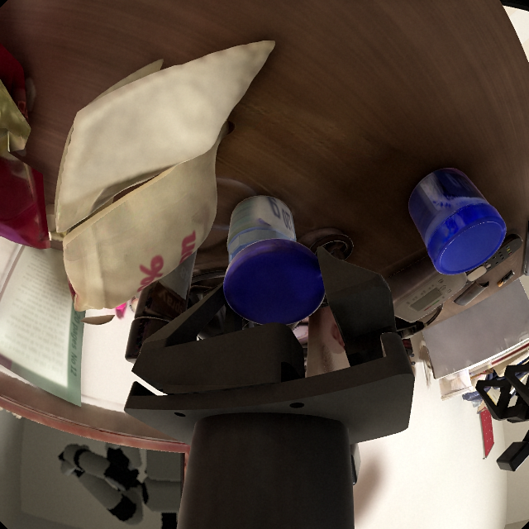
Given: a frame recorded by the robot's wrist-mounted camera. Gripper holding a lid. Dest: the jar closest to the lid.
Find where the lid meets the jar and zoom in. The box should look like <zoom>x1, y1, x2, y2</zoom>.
<zoom>130, 130, 360, 360</zoom>
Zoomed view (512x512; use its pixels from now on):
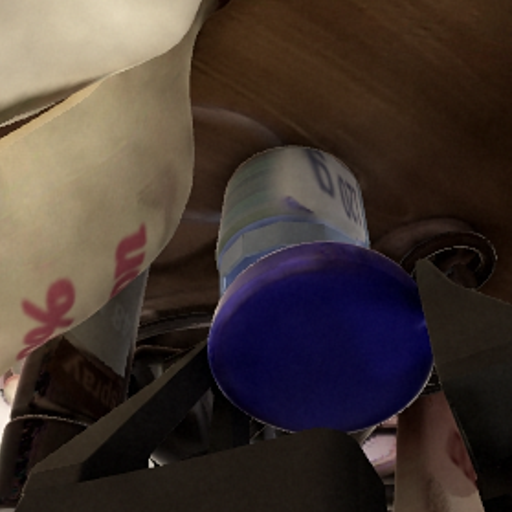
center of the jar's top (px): (293, 294)
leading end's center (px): (324, 331)
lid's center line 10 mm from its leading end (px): (323, 355)
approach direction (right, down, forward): [-0.01, -0.80, 0.60]
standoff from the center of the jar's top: 34.8 mm
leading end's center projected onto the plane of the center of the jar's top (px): (320, 238)
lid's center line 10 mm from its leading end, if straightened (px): (325, 363)
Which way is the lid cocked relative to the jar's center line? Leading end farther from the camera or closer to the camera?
farther
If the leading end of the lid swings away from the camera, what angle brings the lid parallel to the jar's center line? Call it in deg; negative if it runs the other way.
-19
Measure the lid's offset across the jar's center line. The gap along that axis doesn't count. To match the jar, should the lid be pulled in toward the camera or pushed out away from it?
Pushed out
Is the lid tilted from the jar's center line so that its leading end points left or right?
right
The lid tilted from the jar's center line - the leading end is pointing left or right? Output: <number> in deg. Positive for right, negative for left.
3
